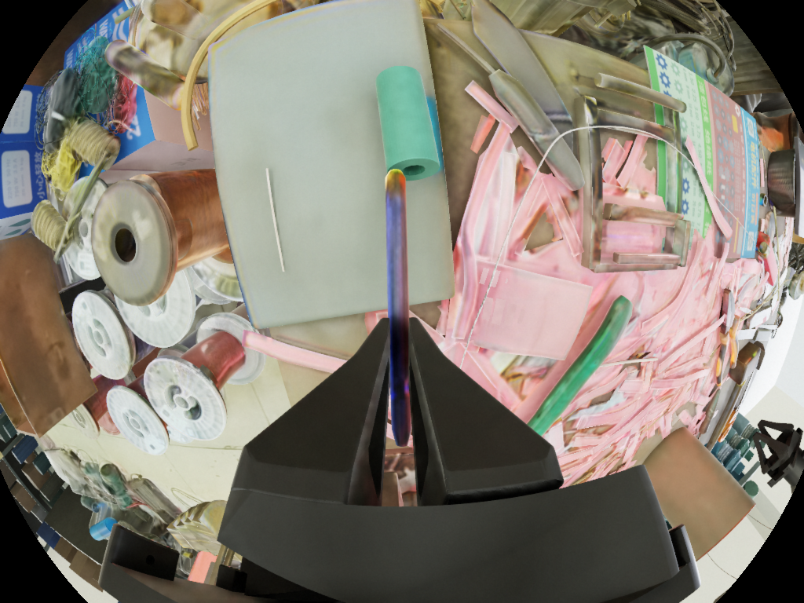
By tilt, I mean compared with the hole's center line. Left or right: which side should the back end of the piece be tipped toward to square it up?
Right

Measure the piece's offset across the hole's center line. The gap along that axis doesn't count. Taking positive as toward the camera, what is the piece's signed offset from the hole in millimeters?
+3.2 mm

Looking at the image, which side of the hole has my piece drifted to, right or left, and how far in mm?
Left, 7.7 mm

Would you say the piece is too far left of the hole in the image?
Yes

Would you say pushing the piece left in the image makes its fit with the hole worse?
Yes
